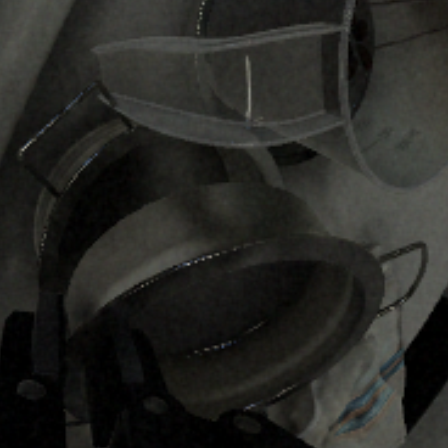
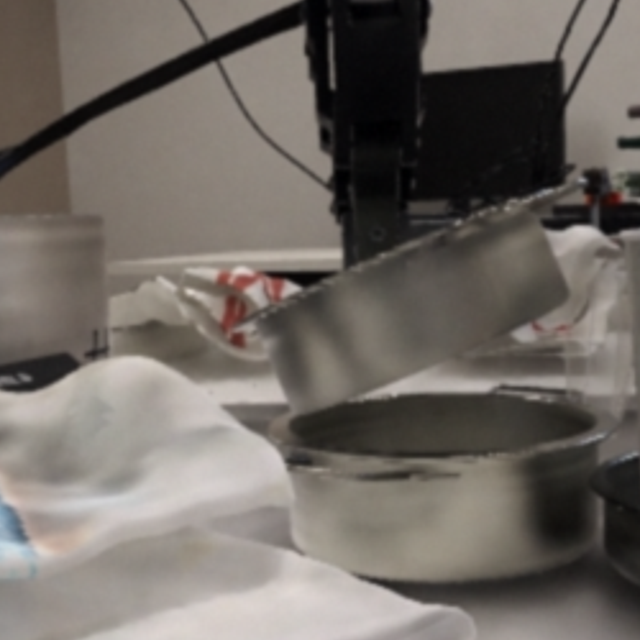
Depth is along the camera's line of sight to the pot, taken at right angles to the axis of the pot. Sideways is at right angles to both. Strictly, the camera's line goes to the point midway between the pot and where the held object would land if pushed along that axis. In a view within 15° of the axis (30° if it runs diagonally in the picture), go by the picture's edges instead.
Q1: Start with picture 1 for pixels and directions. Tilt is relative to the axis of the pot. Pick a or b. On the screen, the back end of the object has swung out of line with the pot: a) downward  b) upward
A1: a
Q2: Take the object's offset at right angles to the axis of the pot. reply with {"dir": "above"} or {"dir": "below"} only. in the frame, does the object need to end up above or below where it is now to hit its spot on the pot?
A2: {"dir": "above"}
